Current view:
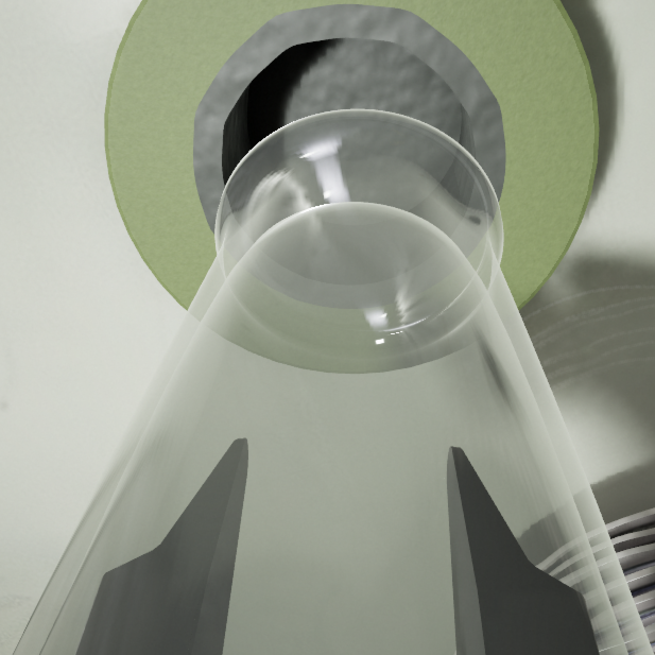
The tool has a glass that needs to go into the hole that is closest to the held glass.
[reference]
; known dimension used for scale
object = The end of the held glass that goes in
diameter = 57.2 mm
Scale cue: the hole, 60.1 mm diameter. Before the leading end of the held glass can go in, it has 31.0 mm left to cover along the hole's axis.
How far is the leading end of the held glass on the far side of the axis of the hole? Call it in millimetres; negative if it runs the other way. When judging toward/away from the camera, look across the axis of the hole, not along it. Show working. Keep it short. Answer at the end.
Leading end at x=358, y=234, hole at x=347, y=170
Gap along the axis ≈ 31.0 mm
Pushed straight in, it lands at x=362, y=182
Its miss has a component of 11.0 px farther from the camera
Scale that way ≈ 4.09 px/mm
Offset = 11.0 / 4.09 = 2.7 mm
So: 2.7

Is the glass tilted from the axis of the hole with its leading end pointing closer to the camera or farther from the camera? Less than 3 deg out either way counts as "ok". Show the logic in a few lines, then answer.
Leading end at x=358, y=234
50 mm back along its center line: x=350, y=420
If it were straight, that would be at x=348, y=368
The difference has a component of 55.2 px farther from the camera
At about 5.41 px/mm, that's 55.2 / 5.41 = 10.2 mm
Its back end leans asin(10.2 / 50) = 12° that way, so its leading end points closer to the camera
So: Closer

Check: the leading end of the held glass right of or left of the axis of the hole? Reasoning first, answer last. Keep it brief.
Leading end at x=358, y=234, hole at x=347, y=170
Gap along the axis ≈ 31.0 mm
Pushed straight in, it lands at x=362, y=182
Its miss has a component of 15.7 px right
Scale that way ≈ 4.23 px/mm
Offset = 15.7 / 4.23 = 3.7 mm
So: Right

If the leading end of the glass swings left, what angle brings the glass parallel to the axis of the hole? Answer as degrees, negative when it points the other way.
-1
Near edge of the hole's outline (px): x=359, y=34
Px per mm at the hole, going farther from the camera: 4.1
